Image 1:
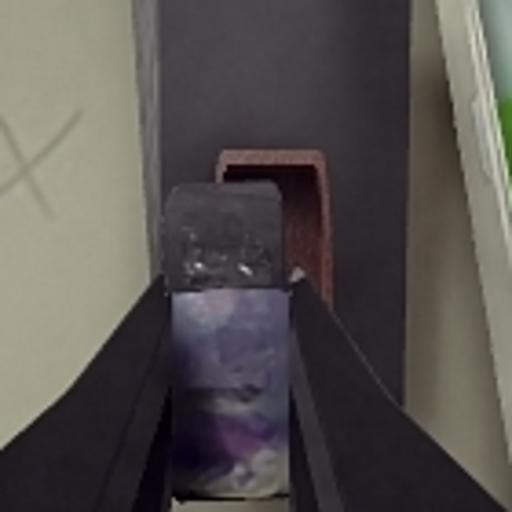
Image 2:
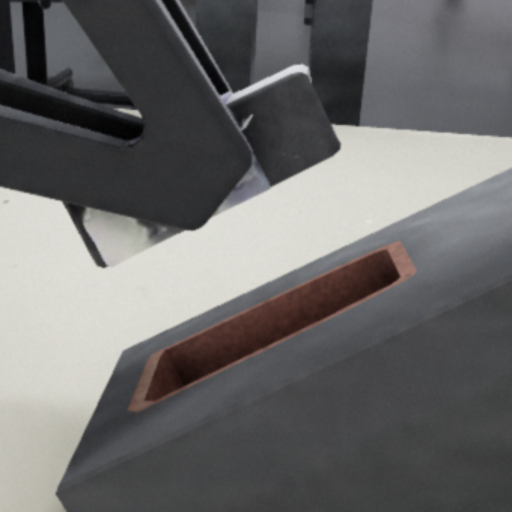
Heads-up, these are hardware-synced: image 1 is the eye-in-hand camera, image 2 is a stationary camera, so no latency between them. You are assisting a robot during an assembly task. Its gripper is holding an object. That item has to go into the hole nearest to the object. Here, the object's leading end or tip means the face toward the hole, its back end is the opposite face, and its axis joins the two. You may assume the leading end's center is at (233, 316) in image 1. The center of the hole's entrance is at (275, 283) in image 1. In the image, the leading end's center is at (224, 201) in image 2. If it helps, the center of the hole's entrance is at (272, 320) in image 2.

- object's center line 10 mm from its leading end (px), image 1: (232, 341)
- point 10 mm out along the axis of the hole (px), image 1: (277, 302)
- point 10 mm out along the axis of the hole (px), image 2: (244, 265)
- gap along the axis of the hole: 18.9 mm
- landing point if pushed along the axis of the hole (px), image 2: (277, 303)
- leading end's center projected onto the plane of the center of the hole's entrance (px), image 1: (236, 279)

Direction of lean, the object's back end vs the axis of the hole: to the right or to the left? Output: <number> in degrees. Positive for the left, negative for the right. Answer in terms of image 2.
0

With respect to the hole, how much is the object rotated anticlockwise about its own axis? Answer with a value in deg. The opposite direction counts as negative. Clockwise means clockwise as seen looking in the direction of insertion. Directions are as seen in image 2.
1

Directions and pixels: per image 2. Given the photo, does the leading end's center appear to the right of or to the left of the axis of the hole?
right

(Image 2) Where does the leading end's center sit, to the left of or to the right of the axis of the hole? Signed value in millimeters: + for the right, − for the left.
1.9

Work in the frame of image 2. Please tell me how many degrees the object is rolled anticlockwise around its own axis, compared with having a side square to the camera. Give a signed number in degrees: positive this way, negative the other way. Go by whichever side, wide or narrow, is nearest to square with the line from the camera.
-8

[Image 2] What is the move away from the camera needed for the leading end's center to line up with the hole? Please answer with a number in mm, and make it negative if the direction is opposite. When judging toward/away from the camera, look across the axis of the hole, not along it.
-6.5

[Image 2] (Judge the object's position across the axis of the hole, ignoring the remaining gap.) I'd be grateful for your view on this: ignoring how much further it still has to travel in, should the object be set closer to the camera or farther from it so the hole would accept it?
closer

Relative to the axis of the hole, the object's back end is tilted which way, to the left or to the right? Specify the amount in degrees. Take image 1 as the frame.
0°

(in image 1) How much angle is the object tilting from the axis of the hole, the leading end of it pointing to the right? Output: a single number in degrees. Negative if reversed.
0
